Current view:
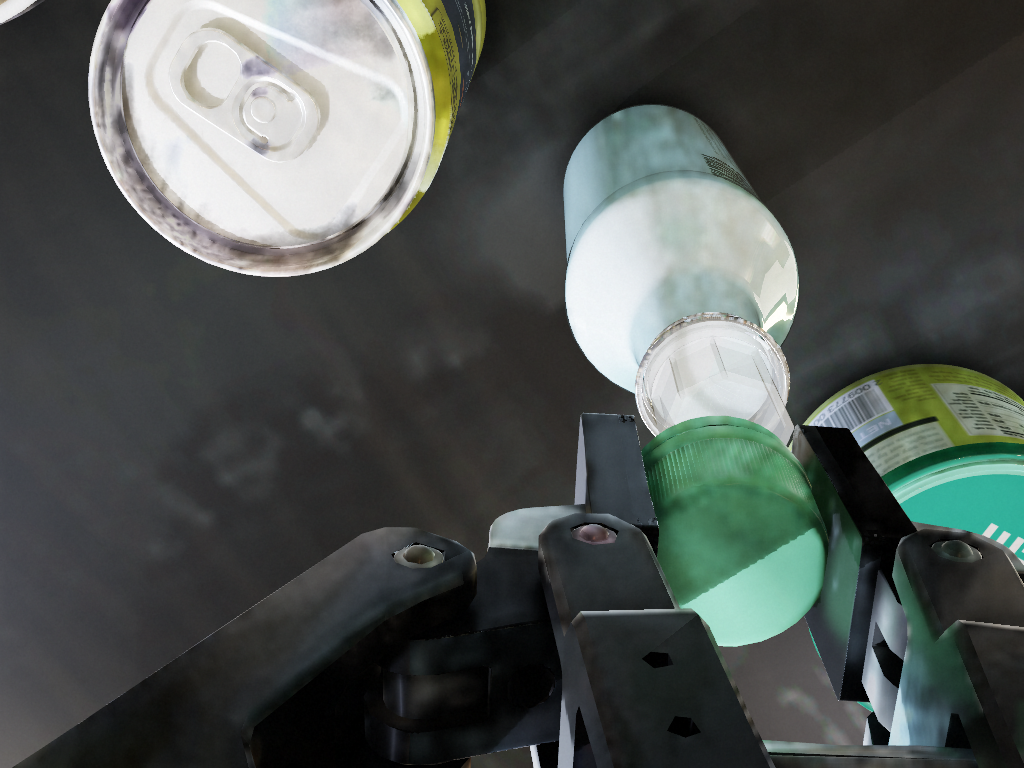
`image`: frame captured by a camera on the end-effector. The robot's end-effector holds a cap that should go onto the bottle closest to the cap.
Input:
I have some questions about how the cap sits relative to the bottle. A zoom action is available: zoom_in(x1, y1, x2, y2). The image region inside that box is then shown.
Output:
zoom_in(500, 290, 900, 690)
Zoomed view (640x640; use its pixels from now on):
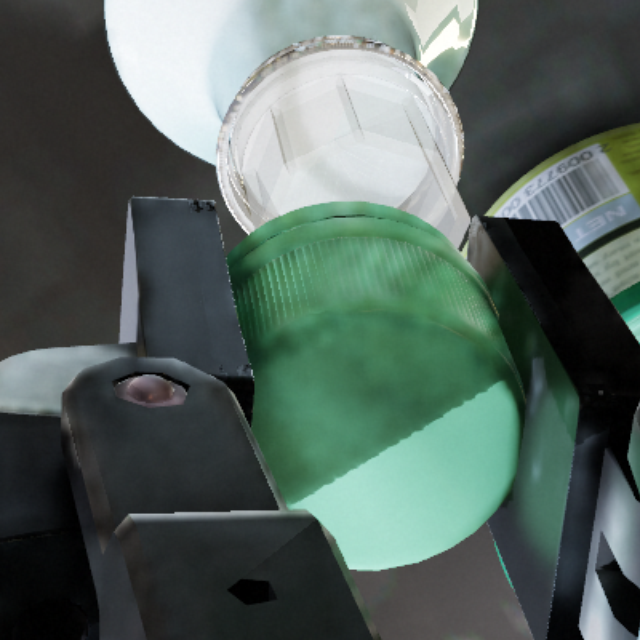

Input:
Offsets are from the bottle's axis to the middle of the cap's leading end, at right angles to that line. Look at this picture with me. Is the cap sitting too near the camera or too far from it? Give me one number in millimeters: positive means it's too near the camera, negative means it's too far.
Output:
+2 mm
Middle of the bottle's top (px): (362, 227)
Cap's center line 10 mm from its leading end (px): (355, 386)
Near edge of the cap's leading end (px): (302, 205)
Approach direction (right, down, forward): [0.03, -0.39, 0.92]
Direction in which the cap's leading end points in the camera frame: [0.02, -0.40, 0.92]
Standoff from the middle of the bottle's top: 22 mm
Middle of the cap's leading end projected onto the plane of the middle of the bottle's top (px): (310, 220)
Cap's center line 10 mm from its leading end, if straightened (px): (355, 386)
